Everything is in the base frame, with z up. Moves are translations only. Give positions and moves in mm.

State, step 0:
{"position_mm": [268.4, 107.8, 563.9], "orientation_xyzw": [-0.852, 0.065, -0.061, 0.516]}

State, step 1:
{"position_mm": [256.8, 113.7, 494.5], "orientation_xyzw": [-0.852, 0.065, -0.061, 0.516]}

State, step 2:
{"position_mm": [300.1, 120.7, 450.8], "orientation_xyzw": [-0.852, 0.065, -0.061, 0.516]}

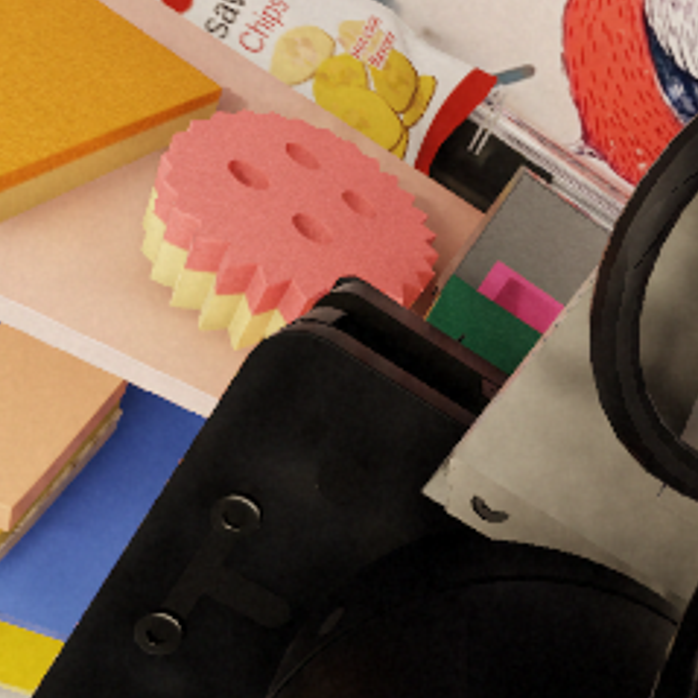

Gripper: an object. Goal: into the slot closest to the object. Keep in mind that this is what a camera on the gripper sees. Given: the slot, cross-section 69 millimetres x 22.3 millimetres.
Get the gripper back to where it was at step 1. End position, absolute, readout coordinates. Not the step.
[256.8, 113.7, 494.5]
